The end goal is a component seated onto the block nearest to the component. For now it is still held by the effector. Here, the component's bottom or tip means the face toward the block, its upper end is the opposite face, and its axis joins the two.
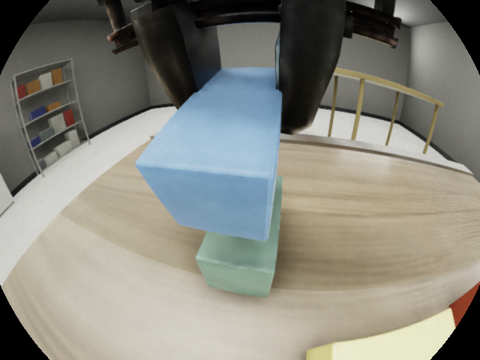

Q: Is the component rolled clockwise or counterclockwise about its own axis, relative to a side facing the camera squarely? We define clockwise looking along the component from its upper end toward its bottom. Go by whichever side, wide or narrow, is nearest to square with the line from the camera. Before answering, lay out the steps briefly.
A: Across its bottom, its midline runs from (207, 158) to (277, 164)
Square to the camera, that would run from (205, 165) to (276, 157)
So it's rolled about 17° clockwise
Answer: clockwise
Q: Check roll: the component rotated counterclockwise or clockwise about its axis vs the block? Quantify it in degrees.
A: clockwise, 1°
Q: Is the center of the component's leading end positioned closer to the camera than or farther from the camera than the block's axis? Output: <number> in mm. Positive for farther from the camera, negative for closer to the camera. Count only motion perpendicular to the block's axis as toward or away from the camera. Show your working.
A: Bottom at (241, 160), block at (249, 207)
Gap along the axis ≈ 23.8 mm
Pushed straight on, it lands at (242, 206)
Its miss has a component of 1.3 px farther from the camera
Scale that way ≈ 1.46 px/mm
Offset = 1.3 / 1.46 = 0.9 mm
Answer: 0.9
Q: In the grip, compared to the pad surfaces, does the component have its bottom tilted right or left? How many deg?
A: 0°
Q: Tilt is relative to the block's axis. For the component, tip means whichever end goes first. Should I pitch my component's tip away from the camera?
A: No.
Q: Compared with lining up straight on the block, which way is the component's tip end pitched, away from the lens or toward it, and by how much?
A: Away from the lens, 17°
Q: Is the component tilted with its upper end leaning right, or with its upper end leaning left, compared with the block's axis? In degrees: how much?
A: left, 3°
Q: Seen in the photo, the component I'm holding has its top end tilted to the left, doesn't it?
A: Yes
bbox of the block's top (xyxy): [193, 170, 283, 273]
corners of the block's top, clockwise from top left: (234, 170), (283, 175), (275, 273), (193, 258)
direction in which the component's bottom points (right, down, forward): [0.09, 0.63, 0.77]
